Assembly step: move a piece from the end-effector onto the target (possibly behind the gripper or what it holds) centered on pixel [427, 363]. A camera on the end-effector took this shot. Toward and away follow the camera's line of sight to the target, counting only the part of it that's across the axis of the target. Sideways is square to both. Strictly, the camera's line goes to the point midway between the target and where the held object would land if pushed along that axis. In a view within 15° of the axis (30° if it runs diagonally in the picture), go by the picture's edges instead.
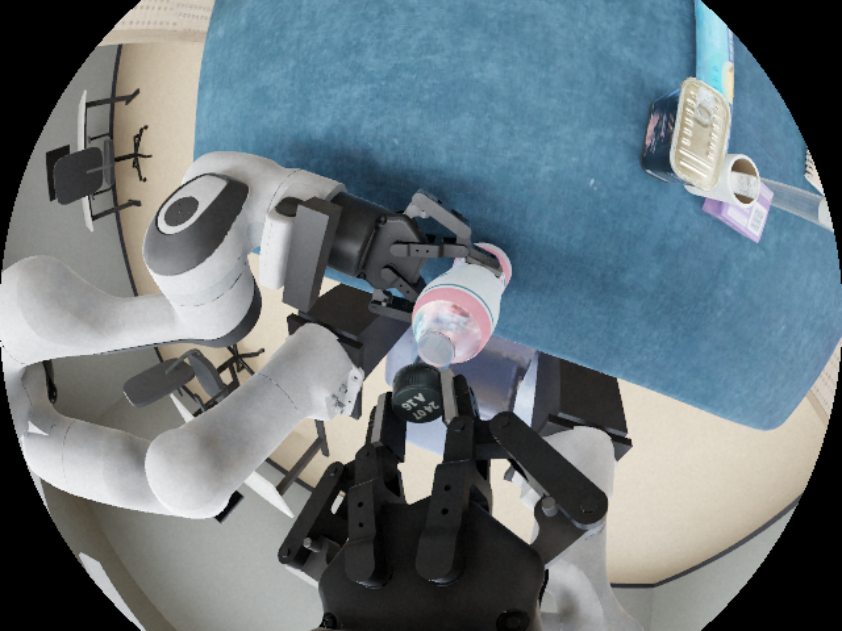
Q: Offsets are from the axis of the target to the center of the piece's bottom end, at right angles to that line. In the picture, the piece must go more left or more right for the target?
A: More left
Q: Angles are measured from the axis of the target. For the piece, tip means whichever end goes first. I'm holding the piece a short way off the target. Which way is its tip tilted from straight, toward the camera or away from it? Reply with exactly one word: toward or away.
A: away
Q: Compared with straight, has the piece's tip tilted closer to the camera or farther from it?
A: Farther from the camera.
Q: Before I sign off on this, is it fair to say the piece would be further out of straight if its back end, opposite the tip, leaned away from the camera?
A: No
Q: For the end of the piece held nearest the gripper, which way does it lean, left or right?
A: right
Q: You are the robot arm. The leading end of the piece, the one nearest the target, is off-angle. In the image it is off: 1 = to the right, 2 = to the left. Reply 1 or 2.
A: 2
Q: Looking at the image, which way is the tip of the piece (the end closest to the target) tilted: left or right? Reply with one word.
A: left
